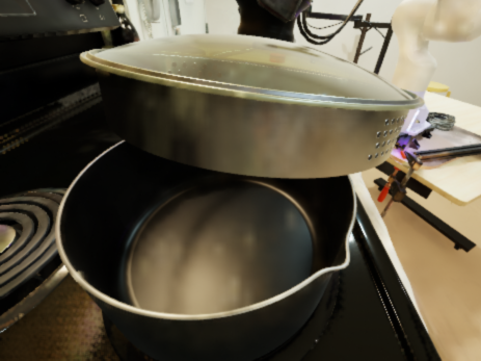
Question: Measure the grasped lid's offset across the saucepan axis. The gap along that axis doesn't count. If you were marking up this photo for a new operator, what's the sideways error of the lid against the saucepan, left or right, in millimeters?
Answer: Right, 27 mm

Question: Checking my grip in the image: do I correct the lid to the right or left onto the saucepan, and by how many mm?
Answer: Left, 27 mm

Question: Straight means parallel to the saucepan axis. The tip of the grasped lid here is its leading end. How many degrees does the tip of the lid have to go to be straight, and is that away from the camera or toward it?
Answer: 8°, away from the camera

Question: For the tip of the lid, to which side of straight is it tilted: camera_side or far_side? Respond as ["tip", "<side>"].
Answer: ["tip", "camera_side"]

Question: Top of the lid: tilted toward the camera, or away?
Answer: Away

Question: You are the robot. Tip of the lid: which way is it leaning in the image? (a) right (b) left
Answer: b

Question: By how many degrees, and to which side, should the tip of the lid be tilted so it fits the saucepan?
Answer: 4° to the right

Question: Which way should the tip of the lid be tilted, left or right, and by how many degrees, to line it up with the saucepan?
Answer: Right, 4 degrees

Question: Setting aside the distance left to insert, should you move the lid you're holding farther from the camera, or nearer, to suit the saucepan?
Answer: Nearer

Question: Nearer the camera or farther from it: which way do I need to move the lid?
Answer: Nearer the camera.
